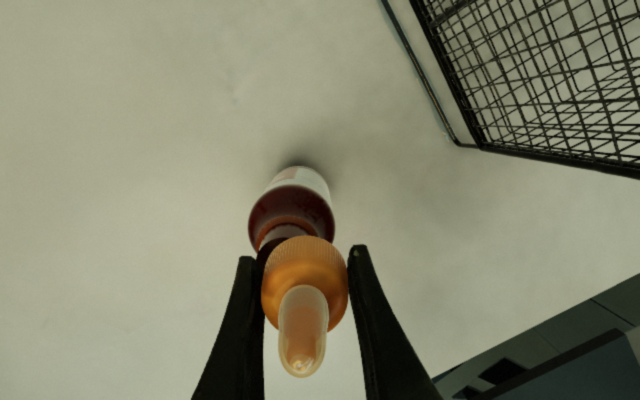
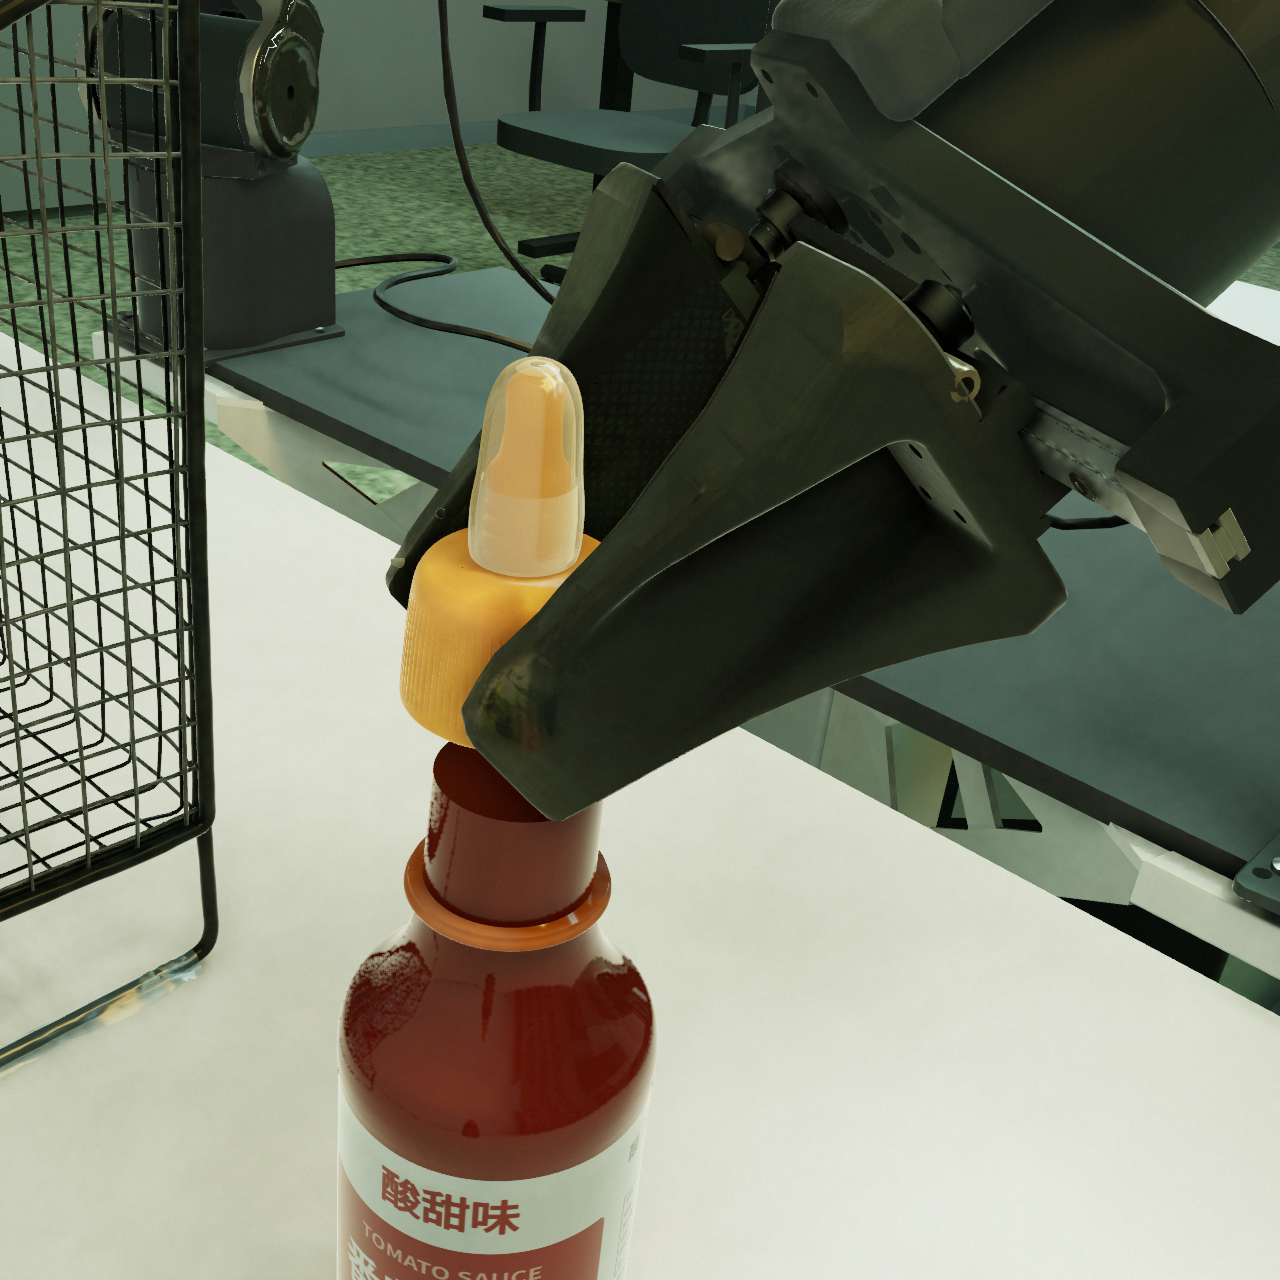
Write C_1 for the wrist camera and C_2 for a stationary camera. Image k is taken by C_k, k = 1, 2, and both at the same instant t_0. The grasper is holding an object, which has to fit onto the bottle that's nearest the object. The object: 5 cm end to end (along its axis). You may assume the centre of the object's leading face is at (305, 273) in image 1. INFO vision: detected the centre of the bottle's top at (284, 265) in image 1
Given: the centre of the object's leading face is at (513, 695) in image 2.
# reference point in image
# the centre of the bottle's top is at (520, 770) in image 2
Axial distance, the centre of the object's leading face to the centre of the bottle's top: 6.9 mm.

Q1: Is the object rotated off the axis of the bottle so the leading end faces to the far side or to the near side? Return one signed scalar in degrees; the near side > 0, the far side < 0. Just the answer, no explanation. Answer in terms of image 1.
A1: +0.5

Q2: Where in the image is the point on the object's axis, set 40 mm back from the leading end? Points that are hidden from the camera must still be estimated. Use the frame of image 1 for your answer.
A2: (302, 340)

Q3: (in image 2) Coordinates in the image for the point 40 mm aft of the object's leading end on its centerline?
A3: (532, 433)

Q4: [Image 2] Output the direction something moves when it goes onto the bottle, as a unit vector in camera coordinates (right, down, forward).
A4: [-0.10, 0.87, 0.48]

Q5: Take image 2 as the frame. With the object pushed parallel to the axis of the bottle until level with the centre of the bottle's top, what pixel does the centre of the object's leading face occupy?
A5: (510, 735)

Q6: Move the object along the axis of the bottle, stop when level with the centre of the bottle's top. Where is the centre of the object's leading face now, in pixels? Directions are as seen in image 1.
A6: (306, 266)
